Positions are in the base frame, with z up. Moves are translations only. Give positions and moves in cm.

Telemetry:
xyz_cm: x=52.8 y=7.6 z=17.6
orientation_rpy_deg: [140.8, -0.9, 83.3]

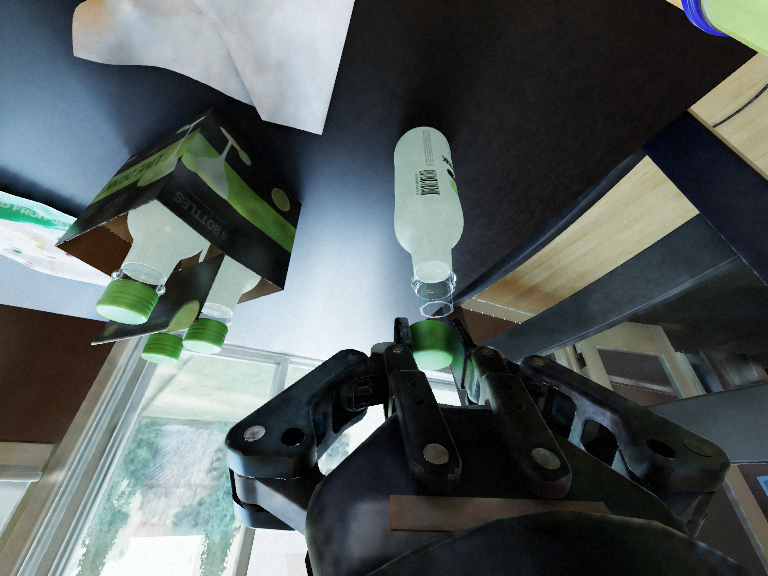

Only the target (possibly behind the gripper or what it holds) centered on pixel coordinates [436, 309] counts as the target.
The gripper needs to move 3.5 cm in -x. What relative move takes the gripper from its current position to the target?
x=-3.5 y=0.0 z=0.0
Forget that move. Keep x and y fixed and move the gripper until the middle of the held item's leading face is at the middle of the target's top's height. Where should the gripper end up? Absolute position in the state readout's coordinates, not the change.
x=52.8 y=7.6 z=16.2
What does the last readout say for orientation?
[140.8, -0.9, 83.3]
